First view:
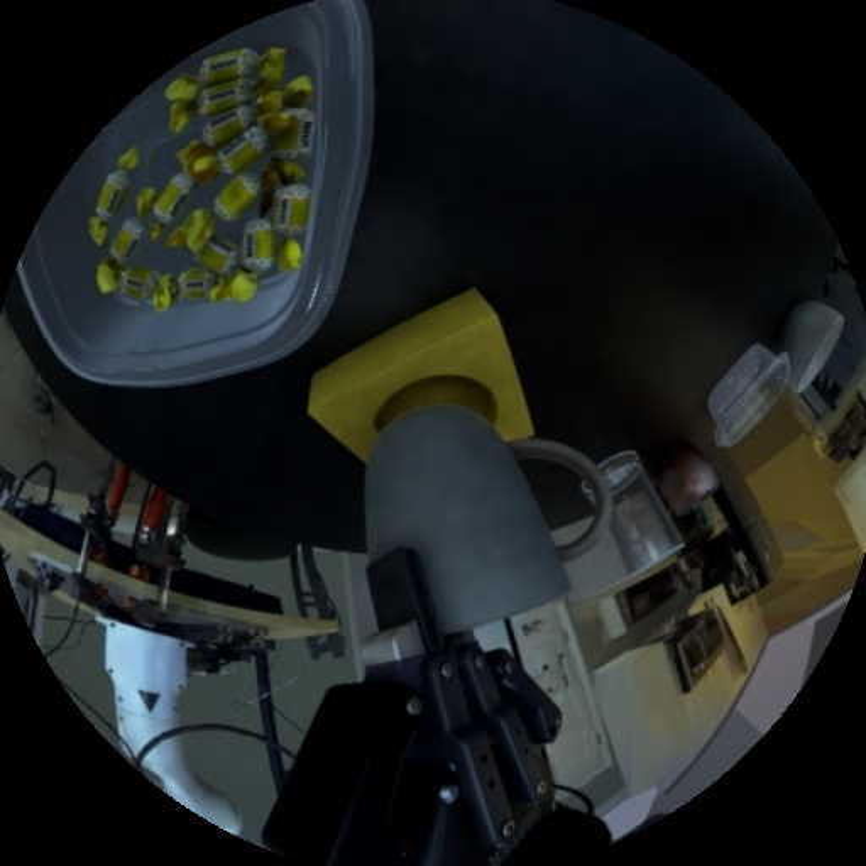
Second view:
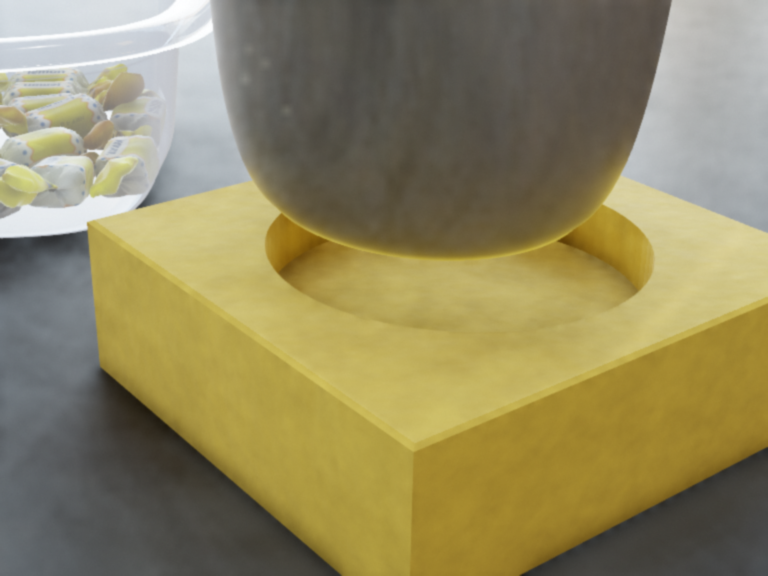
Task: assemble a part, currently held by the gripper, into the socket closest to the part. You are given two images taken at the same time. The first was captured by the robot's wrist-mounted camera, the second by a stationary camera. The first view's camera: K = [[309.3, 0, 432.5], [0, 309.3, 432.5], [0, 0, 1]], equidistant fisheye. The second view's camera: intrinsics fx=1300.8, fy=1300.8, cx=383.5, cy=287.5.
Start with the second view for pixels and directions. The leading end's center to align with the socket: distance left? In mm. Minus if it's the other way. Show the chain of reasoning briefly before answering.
Leading end at (426, 190), socket at (458, 241)
Gap along the axis ≈ 11.7 mm
Pushed straight in, it lands at (424, 243)
Its miss has a component of 33.6 px left
Scale that way ≈ 4.88 px/mm
Offset = 33.6 / 4.88 = 6.9 mm
=> -6.9

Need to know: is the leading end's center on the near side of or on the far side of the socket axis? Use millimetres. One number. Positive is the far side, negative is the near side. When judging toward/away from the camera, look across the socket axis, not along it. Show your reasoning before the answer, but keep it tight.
The second view: leading end at (426, 190), socket at (458, 241)
The first view: leading end at (430, 441), socket at (437, 425)
Let g be the gap along the axis, d the offset away from the second view's camera, and s the offset to the right in the second view
s ≈ -6.9 mm
In the second view it looks 10.1 mm out along the axis: 0.92 g + 0.4 d + 0.01 s = 10.1
In the first view it looks 7.6 mm out along the axis: 0.75 g - 0.58 d + 0.31 s = 7.6
Solving: g = 11.7 mm, d = -1.6 mm
=> -1.6

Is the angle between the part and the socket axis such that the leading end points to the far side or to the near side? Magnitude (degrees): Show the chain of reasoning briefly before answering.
Leading end at (426, 190)
30 mm back along its center line: (436, 45)
If it were straight, that would be at (430, 43)
The difference has a component of 1.9 px to the near side
At about 1.41 px/mm, that's 1.9 / 1.41 = 1.3 mm
Its tail end leans asin(1.3 / 30) = 2° that way, so its leading end points to the far side
=> far side, 2°

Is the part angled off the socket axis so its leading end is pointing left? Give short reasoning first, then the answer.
Leading end at (426, 190)
30 mm back along its center line: (436, 45)
If it were straight, that would be at (430, 43)
The difference has a component of 5.5 px right
At about 5.26 px/mm, that's 5.5 / 5.26 = 1.0 mm
Its tail end leans asin(1.0 / 30) = 2° that way, so its leading end points left
=> yes
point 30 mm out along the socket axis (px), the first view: (448, 464)
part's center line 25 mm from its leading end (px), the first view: (440, 477)
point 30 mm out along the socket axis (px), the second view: (464, 101)
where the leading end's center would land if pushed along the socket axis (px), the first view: (426, 427)
